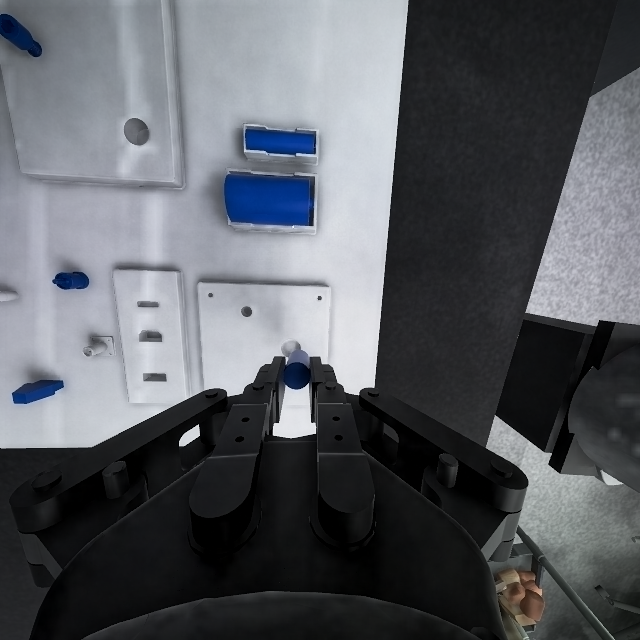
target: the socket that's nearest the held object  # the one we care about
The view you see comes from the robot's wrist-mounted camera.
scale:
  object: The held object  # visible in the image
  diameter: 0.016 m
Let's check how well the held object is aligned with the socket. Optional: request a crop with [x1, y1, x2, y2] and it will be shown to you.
[260, 310, 360, 410]
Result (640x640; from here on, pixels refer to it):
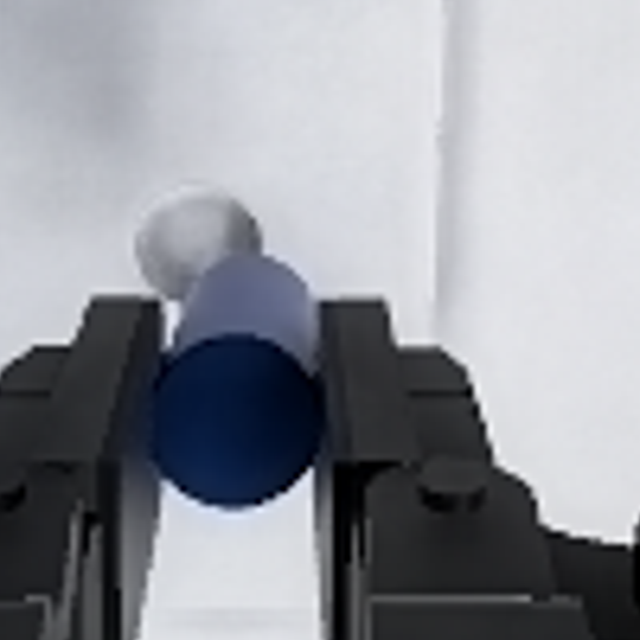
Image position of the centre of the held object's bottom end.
x=249, y=319
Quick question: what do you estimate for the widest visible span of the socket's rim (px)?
126 px
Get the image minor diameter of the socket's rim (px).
119 px
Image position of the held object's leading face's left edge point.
x=183, y=312
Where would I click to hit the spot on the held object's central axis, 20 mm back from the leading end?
x=244, y=354
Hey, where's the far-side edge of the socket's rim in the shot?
x=191, y=306
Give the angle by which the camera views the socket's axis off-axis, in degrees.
18.5°
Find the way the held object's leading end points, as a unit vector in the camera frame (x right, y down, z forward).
[-0.06, -0.03, 1.00]
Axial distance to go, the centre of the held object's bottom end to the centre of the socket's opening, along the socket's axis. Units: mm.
Hard to tell from this far: about 15 to 38 mm. A closer look would help.
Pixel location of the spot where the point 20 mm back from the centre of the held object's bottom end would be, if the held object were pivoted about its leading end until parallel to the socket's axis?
x=246, y=385
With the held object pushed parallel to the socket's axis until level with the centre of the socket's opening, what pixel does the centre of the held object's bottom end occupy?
x=253, y=247
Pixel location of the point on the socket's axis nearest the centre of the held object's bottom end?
x=186, y=319
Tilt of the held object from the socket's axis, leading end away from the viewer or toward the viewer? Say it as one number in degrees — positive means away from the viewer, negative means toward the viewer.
+9.8
